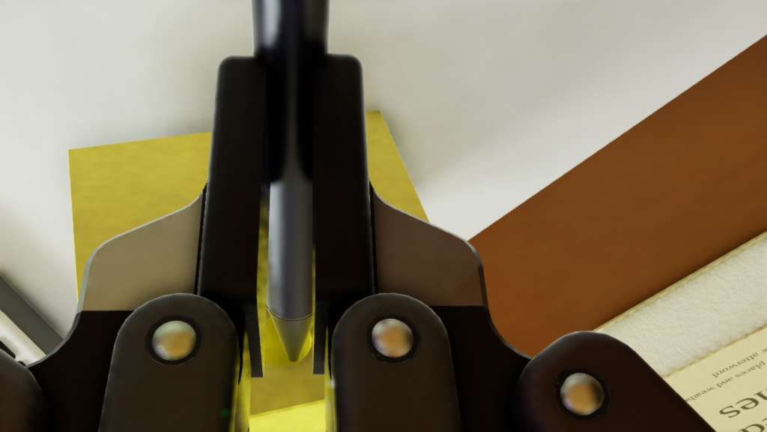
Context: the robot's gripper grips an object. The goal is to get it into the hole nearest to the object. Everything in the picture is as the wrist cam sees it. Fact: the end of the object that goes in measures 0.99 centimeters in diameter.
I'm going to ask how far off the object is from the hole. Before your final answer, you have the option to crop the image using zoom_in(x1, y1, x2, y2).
zoom_in(190, 222, 400, 432)
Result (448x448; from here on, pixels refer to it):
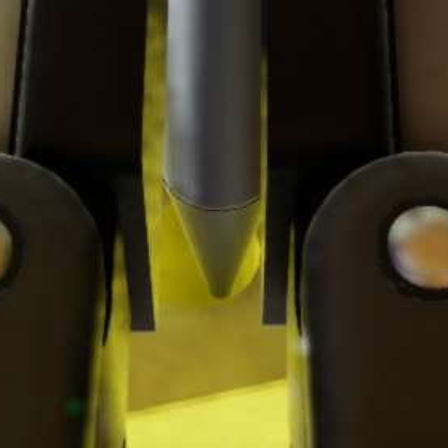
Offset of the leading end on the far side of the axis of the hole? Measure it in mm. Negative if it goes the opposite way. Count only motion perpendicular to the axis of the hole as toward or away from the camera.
-6.1
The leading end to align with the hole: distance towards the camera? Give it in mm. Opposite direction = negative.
-6.1
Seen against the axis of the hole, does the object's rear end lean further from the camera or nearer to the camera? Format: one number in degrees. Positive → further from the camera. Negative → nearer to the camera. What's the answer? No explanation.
-0.6
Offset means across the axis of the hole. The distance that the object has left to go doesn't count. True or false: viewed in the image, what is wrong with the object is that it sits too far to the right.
True
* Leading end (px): (220, 287)
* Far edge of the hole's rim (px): (194, 199)
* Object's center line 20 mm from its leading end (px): (219, 156)
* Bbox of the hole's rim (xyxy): [127, 199, 259, 308]
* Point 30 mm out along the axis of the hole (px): (192, 46)
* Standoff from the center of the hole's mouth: 3.3 mm
